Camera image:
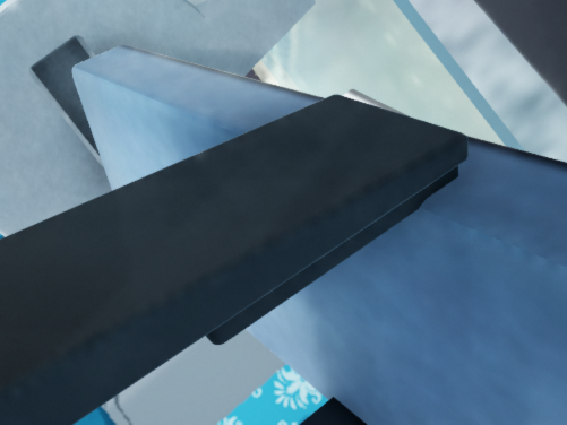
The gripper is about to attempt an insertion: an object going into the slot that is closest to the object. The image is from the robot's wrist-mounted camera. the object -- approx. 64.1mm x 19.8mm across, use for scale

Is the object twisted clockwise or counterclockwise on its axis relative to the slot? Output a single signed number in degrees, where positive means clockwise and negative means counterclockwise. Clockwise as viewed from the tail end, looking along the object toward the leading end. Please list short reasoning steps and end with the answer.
Across its leading end, its midline runs from (97, 151) to (145, 126)
Matched to the slot, that would run from (100, 157) to (142, 120)
So it's rolled about 16° clockwise
Answer: 16
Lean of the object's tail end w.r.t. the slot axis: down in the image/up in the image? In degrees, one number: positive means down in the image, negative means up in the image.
2
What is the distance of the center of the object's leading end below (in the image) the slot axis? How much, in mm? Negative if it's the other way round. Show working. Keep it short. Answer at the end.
Leading end at (121, 138), slot at (109, 126)
Gap along the axis ≈ 6.5 mm
Pushed straight in, it lands at (117, 133)
Its miss has a component of 7.9 px down in the image
Scale that way ≈ 2.74 px/mm
Offset = 7.9 / 2.74 = 2.9 mm
Answer: 2.9
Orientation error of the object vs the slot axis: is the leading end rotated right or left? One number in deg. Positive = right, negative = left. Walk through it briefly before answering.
Leading end at (121, 138)
50 mm back along its center line: (210, 190)
If it were straight, that would be at (165, 193)
The difference has a component of 48.6 px right
At about 3.68 px/mm, that's 48.6 / 3.68 = 13.2 mm
Its tail end leans asin(13.2 / 50) = 15° that way, so its leading end points left
Answer: -15
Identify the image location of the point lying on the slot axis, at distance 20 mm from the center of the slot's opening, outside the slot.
(122, 142)
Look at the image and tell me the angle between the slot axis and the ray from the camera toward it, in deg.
19 deg
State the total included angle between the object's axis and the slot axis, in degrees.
15 deg
